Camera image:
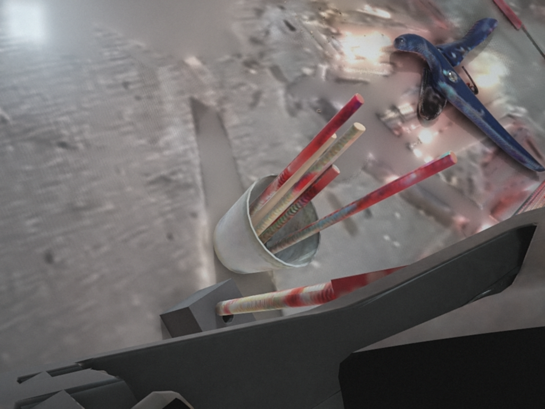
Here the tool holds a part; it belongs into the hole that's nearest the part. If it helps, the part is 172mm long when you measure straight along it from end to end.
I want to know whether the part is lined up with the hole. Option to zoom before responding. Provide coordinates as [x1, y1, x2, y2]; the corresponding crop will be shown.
[190, 270, 290, 370]
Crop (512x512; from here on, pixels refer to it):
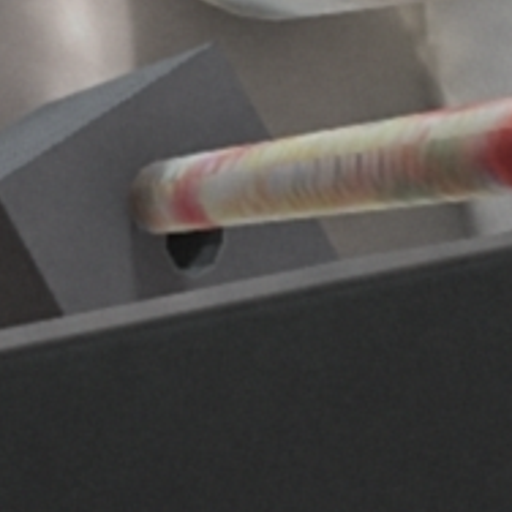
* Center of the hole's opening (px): (194, 232)
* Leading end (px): (152, 197)
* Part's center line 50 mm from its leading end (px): (432, 157)
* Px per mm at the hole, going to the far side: 11.2
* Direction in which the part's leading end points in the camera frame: [-0.46, 0.26, 0.85]
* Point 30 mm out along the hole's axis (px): (362, 199)
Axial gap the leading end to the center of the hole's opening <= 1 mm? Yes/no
Yes
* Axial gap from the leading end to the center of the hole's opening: 0.7 mm
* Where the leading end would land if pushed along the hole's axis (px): (149, 198)
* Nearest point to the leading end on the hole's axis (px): (197, 231)
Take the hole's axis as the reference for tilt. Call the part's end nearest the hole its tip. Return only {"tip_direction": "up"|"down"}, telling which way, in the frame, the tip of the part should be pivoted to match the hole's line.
{"tip_direction": "down"}
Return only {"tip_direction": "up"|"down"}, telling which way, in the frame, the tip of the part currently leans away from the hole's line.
{"tip_direction": "up"}
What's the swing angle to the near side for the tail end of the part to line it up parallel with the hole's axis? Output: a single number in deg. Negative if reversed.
-2
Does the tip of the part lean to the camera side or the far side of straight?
It leans to the far side, by 2°.
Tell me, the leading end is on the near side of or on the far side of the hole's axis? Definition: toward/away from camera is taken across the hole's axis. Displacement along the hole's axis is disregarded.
Near side
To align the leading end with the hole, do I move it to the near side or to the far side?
Far side
